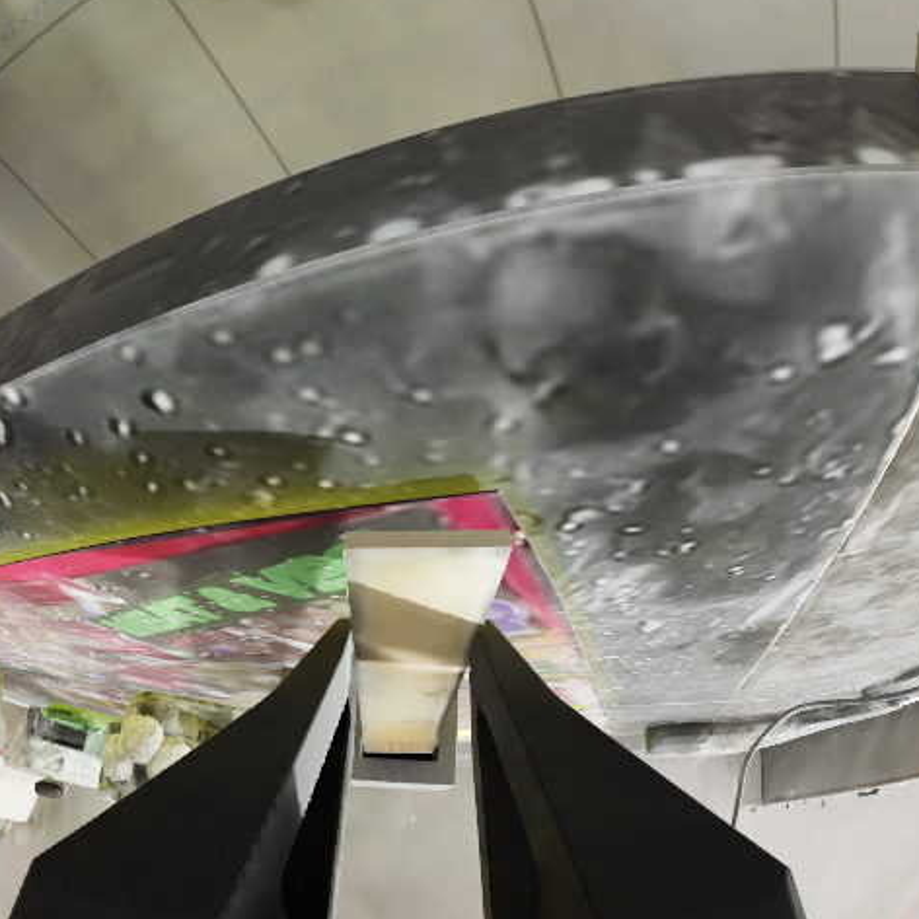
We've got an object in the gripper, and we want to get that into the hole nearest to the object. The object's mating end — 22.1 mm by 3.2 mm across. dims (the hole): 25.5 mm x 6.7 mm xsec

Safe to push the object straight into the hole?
No. Tilt the object's back end 6 deg toward the bottom of the picture, pivoting on its leading end. Turn it 3 deg clockwise, as seen from its back end. Then push it straight in.
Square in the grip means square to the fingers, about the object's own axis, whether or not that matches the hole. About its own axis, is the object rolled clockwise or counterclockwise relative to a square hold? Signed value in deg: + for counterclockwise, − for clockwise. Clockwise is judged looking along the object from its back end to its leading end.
0
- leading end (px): [398, 748]
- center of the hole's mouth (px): [399, 749]
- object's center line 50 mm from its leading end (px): [403, 707]
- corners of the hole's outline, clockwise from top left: [361, 737], [438, 741], [437, 761], [359, 757]
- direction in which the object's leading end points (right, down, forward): [0.00, 0.55, 0.84]
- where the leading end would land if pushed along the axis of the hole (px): [398, 749]
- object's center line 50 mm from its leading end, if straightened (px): [403, 728]
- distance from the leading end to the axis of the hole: 0.3 mm
